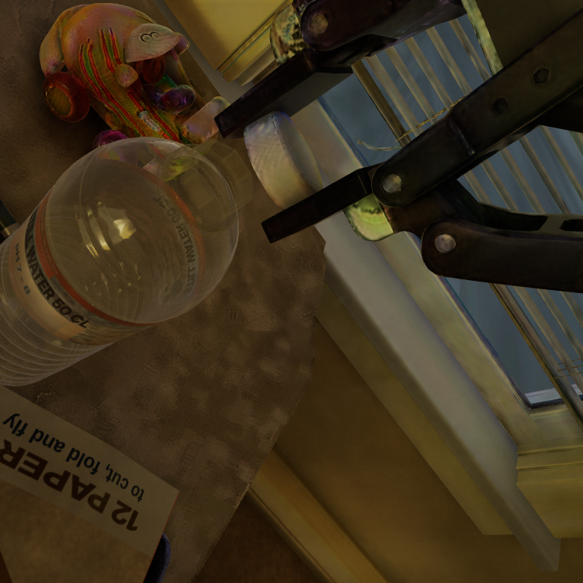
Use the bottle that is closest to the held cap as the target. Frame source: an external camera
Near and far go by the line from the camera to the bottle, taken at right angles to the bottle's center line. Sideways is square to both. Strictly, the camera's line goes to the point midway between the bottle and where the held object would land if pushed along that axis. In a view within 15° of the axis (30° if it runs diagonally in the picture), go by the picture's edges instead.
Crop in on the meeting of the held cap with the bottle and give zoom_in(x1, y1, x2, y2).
zoom_in(160, 120, 360, 320)
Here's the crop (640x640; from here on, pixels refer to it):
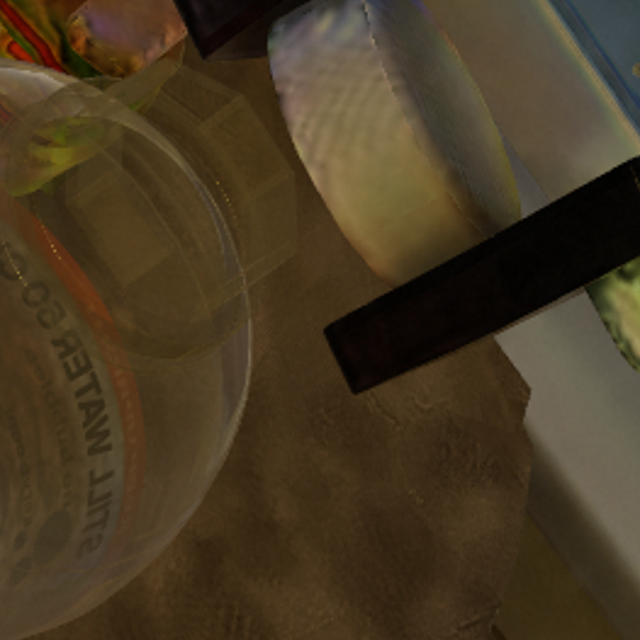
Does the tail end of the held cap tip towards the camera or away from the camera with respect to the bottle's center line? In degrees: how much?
20.1 deg away
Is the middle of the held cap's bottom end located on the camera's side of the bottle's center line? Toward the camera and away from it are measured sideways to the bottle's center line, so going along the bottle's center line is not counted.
no
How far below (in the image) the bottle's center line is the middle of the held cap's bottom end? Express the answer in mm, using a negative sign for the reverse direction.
6.7
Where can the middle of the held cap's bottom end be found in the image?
(353, 159)
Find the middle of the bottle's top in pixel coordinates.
(207, 172)
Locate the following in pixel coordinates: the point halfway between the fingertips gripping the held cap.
(321, 182)
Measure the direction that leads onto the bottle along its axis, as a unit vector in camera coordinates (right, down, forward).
[-0.69, 0.30, 0.65]
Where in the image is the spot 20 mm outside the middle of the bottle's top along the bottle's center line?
(347, 71)
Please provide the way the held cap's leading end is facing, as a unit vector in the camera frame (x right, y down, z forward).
[-0.86, 0.38, 0.34]
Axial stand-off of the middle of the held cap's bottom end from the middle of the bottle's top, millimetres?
12.0 mm
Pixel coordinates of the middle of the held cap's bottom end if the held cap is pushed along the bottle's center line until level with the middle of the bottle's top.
(271, 214)
